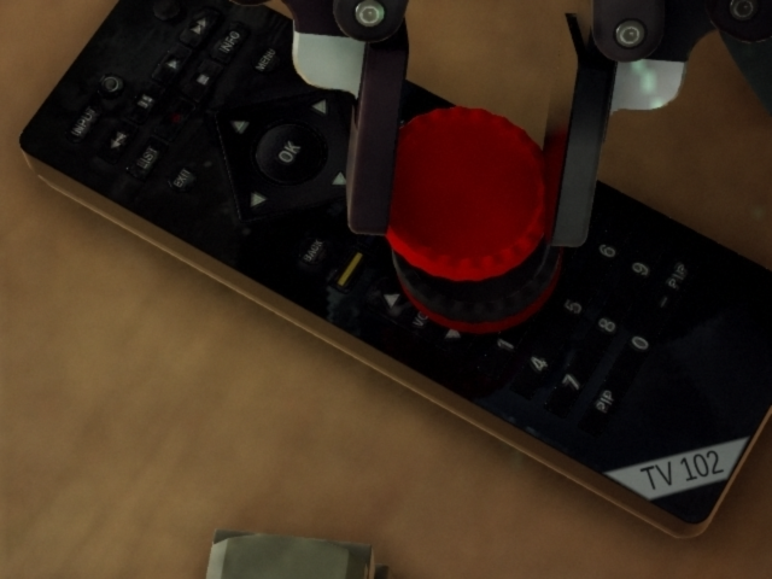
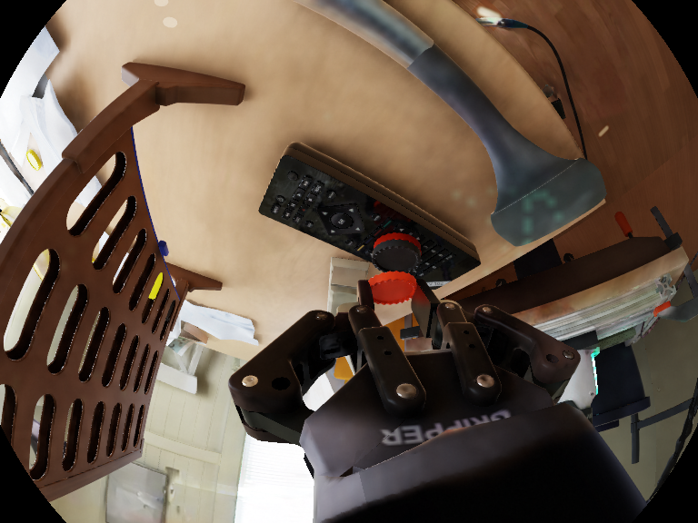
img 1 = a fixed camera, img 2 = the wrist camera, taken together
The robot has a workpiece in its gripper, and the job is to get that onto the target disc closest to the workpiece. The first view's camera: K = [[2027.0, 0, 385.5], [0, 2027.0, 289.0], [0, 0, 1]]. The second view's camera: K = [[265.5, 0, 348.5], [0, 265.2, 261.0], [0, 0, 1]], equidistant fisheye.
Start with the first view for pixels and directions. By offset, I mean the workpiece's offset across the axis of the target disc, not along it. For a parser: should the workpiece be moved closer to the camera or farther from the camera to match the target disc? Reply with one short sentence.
It should be moved farther from the camera.
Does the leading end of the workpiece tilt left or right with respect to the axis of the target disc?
Left
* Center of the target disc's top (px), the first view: [476, 233]
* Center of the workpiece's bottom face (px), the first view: [461, 200]
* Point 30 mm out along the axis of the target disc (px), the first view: [479, 166]
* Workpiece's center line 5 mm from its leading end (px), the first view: [464, 189]
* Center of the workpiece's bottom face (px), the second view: [390, 284]
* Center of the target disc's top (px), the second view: [396, 261]
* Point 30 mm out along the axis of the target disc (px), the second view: [395, 302]
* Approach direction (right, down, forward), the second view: [0.11, -0.82, 0.57]
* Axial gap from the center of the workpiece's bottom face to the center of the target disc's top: 17.5 mm
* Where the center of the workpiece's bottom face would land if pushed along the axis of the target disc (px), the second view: [391, 262]
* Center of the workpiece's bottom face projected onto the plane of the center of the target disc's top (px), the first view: [459, 238]
